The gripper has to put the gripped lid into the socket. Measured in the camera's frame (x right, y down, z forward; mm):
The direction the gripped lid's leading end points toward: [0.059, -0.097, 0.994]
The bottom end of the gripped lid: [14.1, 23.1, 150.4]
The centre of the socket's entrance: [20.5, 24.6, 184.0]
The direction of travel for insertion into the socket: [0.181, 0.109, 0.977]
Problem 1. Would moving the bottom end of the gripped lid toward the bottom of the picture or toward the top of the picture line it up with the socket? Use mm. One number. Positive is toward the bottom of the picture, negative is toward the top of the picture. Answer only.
-2.2
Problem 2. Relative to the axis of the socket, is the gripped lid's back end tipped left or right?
Right
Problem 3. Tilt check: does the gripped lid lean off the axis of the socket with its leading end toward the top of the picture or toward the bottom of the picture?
Up
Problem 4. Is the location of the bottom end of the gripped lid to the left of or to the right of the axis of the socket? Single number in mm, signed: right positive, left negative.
-0.2
